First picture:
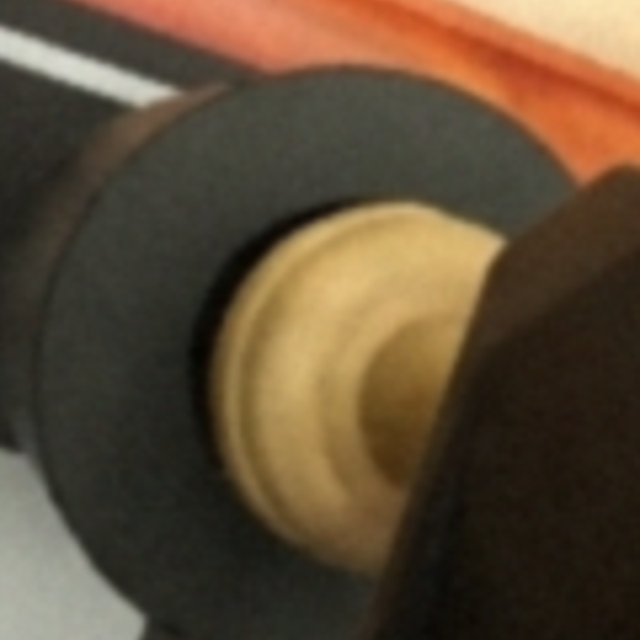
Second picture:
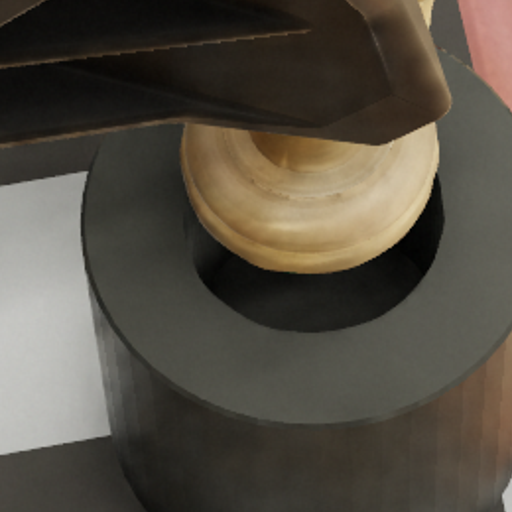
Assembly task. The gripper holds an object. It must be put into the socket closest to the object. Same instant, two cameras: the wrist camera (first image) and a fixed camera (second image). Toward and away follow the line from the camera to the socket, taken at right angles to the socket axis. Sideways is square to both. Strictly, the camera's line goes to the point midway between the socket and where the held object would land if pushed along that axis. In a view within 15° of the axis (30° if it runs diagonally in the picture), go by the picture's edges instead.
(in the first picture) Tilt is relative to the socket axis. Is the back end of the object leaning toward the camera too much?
No
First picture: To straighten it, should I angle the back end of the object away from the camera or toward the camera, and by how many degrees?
Toward the camera, 5 degrees
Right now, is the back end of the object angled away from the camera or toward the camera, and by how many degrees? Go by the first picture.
Away from the camera, 5 degrees
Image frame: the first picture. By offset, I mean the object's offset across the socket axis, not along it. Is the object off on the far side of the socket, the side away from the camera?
No
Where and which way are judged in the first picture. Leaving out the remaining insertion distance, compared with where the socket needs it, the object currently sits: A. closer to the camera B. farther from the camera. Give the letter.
A
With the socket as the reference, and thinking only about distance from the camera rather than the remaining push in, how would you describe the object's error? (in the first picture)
Closer to the camera than the target
